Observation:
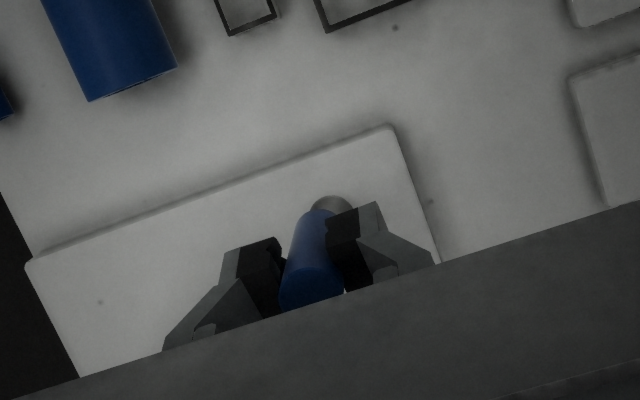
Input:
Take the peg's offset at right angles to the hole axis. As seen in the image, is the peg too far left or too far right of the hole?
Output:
Too far left

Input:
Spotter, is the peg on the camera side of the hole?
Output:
Yes
